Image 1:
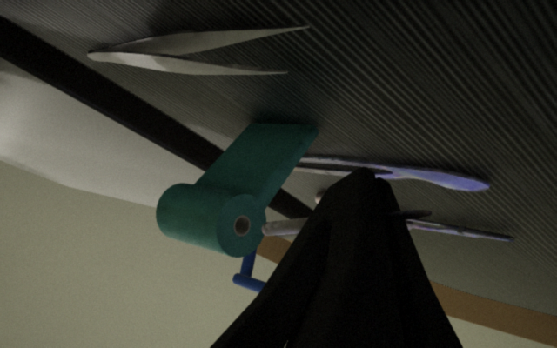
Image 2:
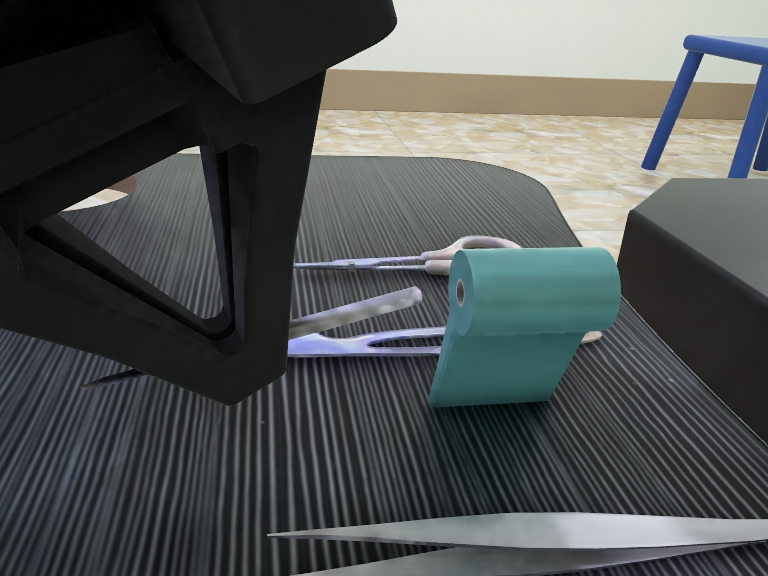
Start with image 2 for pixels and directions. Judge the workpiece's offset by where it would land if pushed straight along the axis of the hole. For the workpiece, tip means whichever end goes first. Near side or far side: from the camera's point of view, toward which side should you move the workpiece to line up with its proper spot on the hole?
Near side

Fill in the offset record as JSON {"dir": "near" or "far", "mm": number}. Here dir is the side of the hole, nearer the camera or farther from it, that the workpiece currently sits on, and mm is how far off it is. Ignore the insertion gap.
{"dir": "far", "mm": 2}

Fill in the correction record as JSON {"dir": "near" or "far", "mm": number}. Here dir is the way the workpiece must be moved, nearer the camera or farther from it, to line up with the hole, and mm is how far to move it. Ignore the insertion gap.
{"dir": "near", "mm": 2}

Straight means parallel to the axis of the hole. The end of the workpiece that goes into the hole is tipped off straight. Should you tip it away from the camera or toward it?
toward

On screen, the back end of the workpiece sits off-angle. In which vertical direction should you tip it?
Up
